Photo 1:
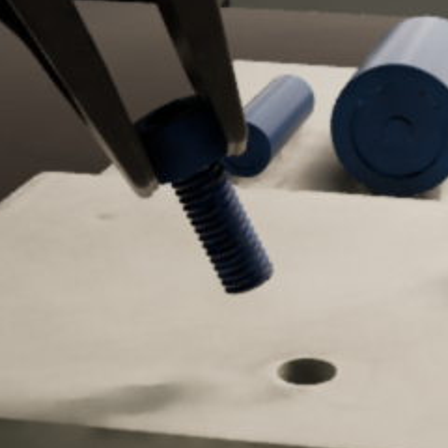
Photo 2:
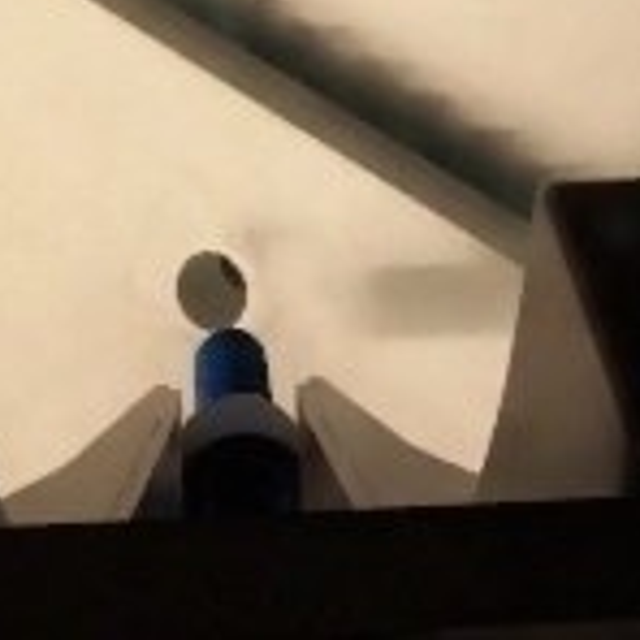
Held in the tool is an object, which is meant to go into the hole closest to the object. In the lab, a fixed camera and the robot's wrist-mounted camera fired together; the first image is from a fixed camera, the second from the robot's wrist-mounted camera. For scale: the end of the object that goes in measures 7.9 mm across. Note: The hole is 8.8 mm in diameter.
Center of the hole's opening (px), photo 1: (306, 370)
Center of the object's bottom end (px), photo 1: (250, 281)
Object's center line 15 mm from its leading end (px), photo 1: (206, 193)
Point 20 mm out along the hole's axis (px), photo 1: (307, 246)
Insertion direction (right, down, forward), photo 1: [-0.04, 0.95, 0.31]
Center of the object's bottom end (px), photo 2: (229, 363)
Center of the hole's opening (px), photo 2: (211, 291)
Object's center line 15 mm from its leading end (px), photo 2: (236, 432)
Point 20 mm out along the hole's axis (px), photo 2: (140, 350)
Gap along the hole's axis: 14.5 mm
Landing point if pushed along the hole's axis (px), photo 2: (275, 319)
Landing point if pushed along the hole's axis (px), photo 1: (251, 370)
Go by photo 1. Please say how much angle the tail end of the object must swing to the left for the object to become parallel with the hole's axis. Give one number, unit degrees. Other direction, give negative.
-24
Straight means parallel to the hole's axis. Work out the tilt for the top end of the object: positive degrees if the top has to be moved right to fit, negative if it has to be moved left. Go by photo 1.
+24°
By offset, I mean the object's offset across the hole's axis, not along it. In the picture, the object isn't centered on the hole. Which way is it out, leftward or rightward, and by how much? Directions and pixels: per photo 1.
Leftward, 8.2 mm
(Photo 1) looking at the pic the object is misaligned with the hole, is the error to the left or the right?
to the left
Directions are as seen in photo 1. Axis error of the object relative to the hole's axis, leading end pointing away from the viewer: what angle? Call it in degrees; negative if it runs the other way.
1
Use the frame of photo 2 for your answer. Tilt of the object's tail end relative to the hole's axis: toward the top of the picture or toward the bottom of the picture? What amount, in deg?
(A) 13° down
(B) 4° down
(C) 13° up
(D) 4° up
B
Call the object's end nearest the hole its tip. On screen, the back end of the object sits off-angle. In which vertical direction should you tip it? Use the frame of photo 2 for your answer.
Up
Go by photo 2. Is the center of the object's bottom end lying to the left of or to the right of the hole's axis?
Right
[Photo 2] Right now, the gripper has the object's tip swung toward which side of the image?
Left
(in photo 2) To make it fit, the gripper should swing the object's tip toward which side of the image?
Right
